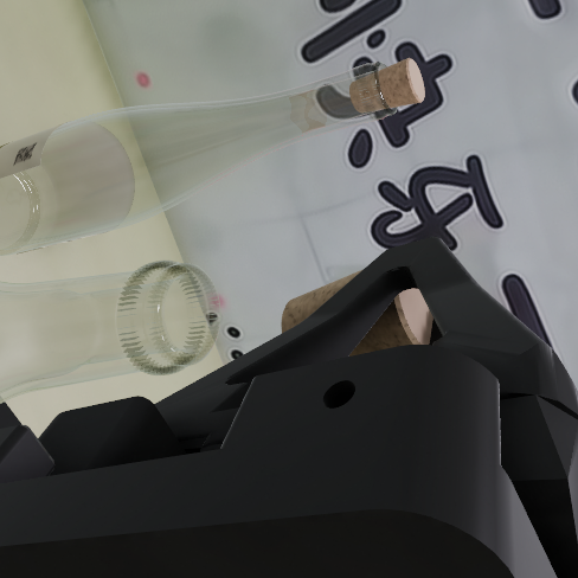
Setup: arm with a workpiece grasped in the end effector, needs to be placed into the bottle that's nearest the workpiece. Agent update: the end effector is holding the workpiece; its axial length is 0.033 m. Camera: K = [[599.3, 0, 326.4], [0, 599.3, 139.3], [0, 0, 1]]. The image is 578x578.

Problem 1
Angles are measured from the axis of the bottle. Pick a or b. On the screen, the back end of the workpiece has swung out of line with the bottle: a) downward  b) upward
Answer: b

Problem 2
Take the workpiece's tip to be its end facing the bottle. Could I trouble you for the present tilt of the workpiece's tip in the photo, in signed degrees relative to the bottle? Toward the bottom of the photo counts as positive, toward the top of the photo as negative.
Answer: +7°

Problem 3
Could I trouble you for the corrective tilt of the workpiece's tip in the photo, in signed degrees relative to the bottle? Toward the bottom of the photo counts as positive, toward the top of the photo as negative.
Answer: -7°

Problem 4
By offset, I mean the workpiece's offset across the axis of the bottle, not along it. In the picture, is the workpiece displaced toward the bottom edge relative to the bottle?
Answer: Yes

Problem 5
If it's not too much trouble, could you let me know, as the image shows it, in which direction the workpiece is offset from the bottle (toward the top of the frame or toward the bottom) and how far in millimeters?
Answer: Toward the bottom of the frame, 8.9 mm

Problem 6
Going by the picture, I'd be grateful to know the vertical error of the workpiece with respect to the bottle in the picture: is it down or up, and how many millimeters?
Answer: Down, 8.9 mm
